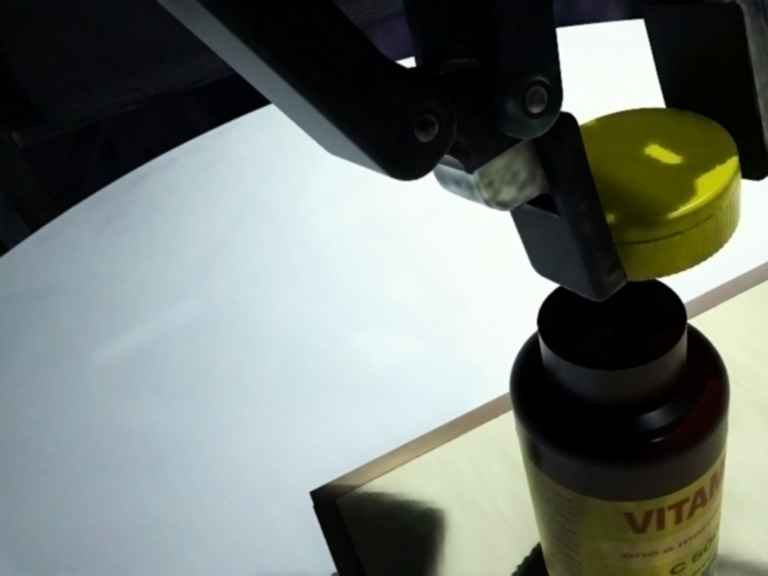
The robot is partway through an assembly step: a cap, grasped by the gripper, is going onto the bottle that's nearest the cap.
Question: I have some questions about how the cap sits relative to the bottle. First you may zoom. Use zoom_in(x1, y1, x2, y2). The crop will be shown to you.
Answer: zoom_in(448, 50, 768, 370)
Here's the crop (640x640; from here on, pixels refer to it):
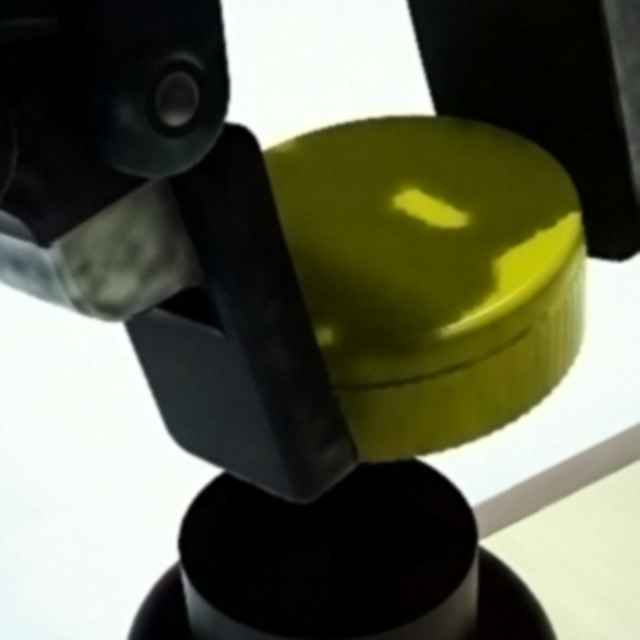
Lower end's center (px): (377, 330)
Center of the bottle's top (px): (322, 533)
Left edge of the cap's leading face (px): (189, 353)
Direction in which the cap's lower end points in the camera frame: [0.32, 0.69, 0.65]
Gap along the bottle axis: 20 mm
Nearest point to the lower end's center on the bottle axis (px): (312, 398)
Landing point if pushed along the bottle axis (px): (382, 466)
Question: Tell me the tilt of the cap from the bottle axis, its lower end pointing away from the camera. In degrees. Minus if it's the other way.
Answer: 4.4
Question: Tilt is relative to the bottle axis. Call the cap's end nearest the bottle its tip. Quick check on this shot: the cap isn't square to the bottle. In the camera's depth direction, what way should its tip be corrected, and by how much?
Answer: Toward the camera, 4.4°
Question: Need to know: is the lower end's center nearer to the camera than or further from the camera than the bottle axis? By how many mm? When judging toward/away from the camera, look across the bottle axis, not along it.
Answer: Further, 11 mm
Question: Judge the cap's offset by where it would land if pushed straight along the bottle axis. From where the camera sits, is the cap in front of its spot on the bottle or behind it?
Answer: behind
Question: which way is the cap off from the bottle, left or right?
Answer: right
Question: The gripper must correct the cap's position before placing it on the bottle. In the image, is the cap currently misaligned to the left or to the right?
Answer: To the right
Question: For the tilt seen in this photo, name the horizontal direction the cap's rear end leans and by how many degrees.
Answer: Left, 3.4°
